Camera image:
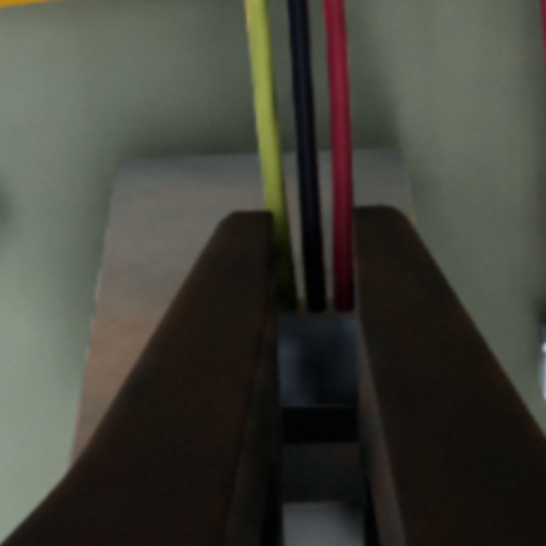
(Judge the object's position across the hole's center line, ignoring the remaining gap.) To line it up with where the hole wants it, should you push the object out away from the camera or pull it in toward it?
Push out
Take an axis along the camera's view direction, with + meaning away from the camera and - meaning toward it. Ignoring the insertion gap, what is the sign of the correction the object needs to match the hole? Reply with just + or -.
+
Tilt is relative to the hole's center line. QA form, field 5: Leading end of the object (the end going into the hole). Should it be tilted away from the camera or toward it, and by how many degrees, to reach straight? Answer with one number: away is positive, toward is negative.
3°
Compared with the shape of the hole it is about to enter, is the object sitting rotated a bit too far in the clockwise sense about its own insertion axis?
Yes
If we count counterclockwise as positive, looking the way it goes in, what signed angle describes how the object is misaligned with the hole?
-4°
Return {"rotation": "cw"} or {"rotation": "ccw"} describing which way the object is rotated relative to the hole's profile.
{"rotation": "cw"}
